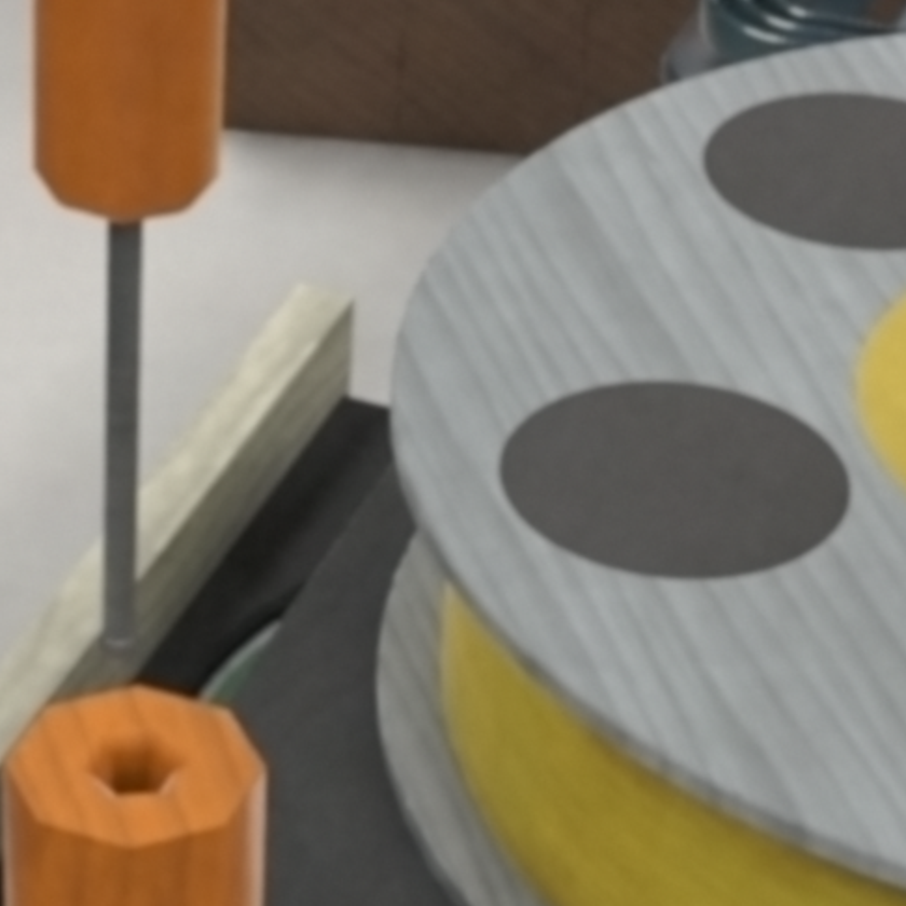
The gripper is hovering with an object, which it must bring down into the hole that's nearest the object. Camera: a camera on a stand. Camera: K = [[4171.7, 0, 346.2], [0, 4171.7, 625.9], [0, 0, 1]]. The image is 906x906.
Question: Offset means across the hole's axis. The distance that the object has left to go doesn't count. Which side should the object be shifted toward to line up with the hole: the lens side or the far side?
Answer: the far side

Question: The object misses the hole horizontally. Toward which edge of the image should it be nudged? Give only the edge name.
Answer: right

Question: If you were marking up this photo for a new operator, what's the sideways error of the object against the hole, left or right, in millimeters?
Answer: Left, 1 mm

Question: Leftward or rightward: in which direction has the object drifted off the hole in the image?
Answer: Leftward
